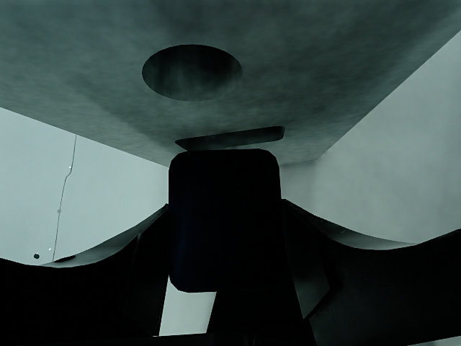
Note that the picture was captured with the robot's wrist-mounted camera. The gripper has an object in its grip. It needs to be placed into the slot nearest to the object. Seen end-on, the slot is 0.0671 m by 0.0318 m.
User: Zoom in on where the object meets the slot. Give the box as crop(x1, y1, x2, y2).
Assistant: crop(140, 80, 370, 310)
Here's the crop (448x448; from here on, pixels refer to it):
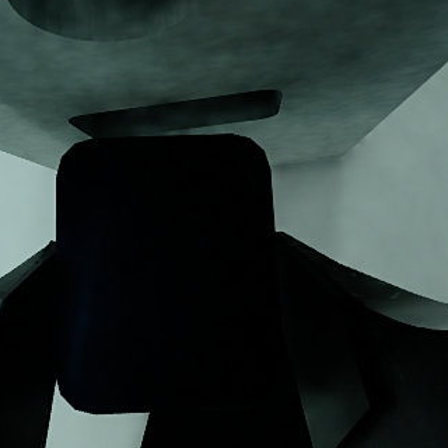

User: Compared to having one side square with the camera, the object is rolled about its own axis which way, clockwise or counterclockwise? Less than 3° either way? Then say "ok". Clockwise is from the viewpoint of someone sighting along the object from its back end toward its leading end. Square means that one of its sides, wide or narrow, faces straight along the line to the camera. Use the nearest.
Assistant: ok

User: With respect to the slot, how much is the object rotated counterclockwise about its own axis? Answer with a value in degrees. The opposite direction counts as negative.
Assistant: -10

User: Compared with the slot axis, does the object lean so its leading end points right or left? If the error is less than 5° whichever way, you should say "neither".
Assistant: neither

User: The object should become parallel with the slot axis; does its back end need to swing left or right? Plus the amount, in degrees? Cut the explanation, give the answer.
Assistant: 3° right

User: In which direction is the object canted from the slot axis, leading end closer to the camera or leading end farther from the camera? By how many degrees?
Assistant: 1° farther

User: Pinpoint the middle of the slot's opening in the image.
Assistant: (177, 117)

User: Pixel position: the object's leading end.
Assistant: (163, 143)

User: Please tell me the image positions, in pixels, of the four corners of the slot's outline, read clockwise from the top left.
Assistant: (61, 117), (284, 86), (277, 117), (96, 140)

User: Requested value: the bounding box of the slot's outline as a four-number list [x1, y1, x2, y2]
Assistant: [61, 86, 284, 140]

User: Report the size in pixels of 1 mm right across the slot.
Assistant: 3.0

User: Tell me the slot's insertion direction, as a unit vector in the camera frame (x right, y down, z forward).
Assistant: [-0.09, -0.99, 0.15]

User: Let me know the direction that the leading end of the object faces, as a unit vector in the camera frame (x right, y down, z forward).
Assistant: [-0.04, -0.99, 0.16]

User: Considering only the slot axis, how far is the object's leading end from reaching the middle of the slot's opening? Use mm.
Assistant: 7.6 mm

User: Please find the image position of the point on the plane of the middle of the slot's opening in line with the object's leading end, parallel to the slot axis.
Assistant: (161, 120)
